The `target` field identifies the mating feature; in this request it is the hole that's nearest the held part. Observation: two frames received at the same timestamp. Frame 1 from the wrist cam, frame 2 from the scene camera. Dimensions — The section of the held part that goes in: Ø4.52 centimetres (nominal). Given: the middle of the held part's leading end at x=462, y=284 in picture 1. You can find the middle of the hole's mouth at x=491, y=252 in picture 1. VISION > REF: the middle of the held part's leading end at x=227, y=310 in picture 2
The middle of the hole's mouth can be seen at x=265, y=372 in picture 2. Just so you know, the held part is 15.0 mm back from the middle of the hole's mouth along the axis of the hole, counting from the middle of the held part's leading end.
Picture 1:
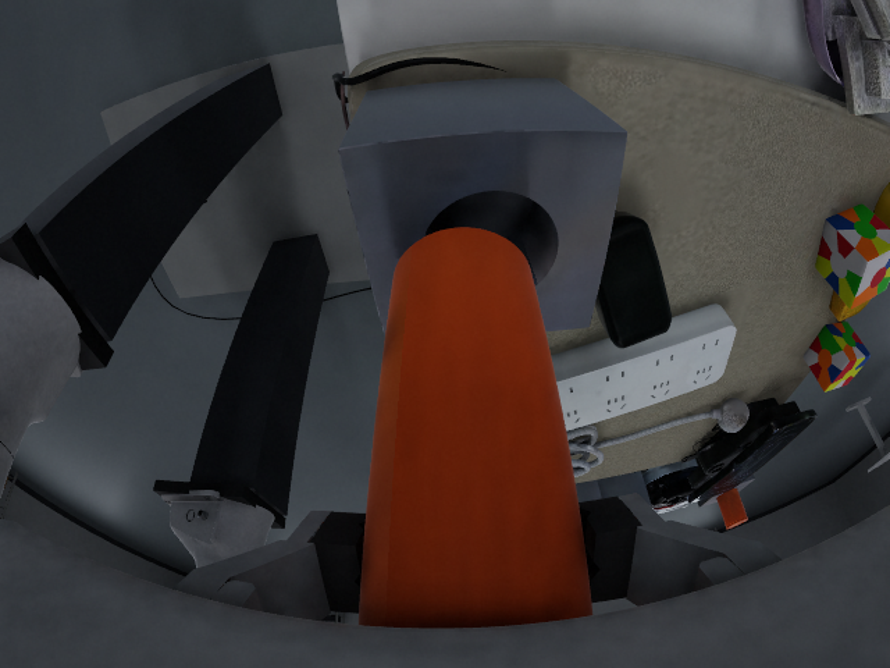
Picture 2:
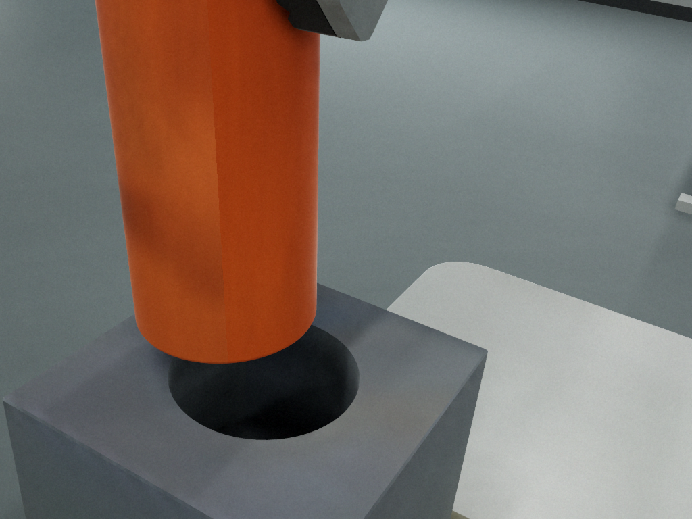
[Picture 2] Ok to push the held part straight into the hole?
No. Tilt the held part's rear end 3 degrees right, pivoting on its leading end. Move the held part 10.1 mm right and 6.0 mm towards the camera. Then slide it straight in.
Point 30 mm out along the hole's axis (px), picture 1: x=506, y=310
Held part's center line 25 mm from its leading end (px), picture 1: x=465, y=342
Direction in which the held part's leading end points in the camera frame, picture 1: [0.00, -0.74, 0.68]
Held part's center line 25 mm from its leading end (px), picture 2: x=222, y=222
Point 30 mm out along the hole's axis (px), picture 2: x=270, y=274
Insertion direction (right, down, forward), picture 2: [-0.09, 0.86, 0.51]
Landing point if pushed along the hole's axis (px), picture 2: x=226, y=357
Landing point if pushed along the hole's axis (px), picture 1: x=458, y=257

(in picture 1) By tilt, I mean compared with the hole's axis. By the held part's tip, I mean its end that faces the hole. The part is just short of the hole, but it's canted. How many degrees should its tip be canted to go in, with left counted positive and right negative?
+4°

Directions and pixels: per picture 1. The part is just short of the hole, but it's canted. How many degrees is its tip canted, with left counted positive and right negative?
-4°
